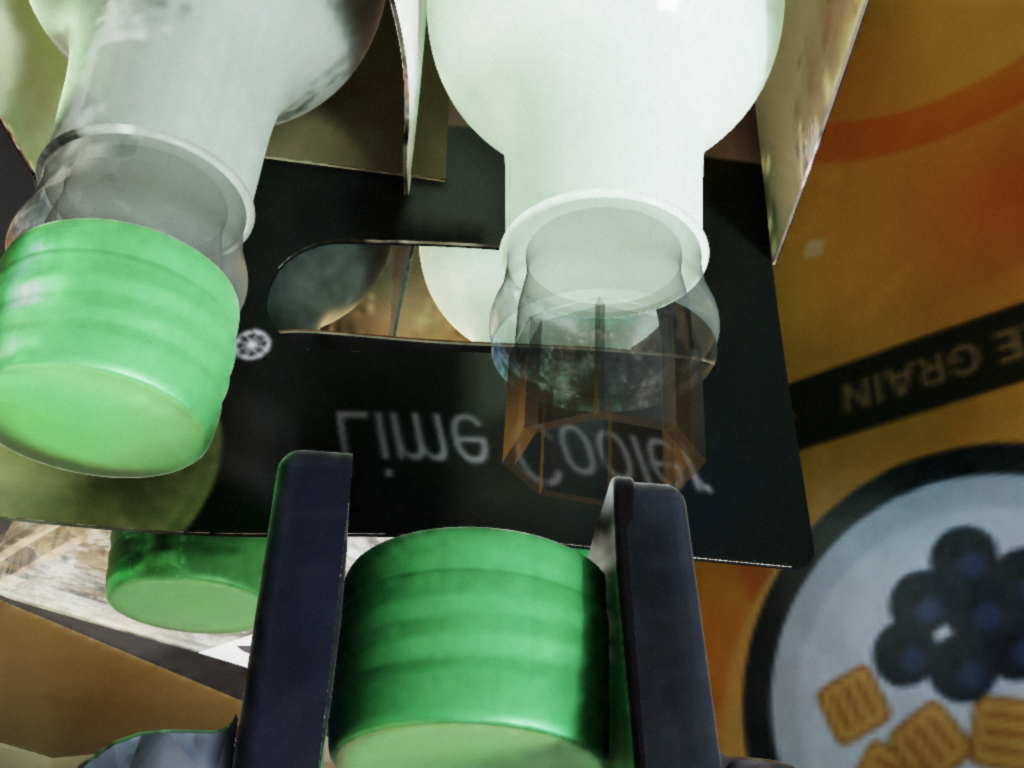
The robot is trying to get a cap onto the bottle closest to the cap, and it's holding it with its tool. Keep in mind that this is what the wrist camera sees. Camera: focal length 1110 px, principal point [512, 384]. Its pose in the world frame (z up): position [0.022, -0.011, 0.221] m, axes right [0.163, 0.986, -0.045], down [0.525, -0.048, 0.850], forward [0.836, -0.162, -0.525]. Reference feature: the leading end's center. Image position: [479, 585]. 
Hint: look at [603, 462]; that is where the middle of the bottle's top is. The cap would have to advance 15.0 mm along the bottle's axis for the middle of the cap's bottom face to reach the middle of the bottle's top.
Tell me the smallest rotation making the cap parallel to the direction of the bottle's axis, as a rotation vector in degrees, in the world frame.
[1, 4, 0]
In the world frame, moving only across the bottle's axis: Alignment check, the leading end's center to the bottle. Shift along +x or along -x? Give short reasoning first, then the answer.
Move right ≈ 12.0 mm, along [0.15, 0.99, 0.00]
Move farther from the camera ≈ 2.5 mm, along [0.99, -0.15, 0.00]
x: 12.0 × 0.15 + 2.5 × 0.99 = 4.3 mm
=> +x
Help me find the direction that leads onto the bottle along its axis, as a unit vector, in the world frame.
[0.00, 0.00, -1.00]
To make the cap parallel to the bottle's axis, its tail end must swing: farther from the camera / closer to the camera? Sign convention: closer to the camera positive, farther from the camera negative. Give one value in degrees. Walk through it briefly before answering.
Leading end at [479, 585]
10 mm back along its center line: [474, 686]
If it were straight, that would be at [473, 689]
The difference has a component of 2.5 px closer to the camera
At about 3.25 px/mm, that's 2.5 / 3.25 = 0.8 mm
Its tail end leans asin(0.8 / 10) = 5° that way, so its leading end points farther from the camera
=> -5
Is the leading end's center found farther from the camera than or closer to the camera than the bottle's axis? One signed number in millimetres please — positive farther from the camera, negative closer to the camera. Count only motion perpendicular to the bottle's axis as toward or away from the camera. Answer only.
-2.5
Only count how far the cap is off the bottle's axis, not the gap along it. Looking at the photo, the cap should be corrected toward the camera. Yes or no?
No
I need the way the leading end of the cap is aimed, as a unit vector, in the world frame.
[0.08, -0.02, -1.00]
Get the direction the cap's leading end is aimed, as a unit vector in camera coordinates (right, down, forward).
[0.03, -0.81, 0.59]
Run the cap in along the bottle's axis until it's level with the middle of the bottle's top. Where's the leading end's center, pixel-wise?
[488, 447]
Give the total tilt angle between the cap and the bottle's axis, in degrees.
5
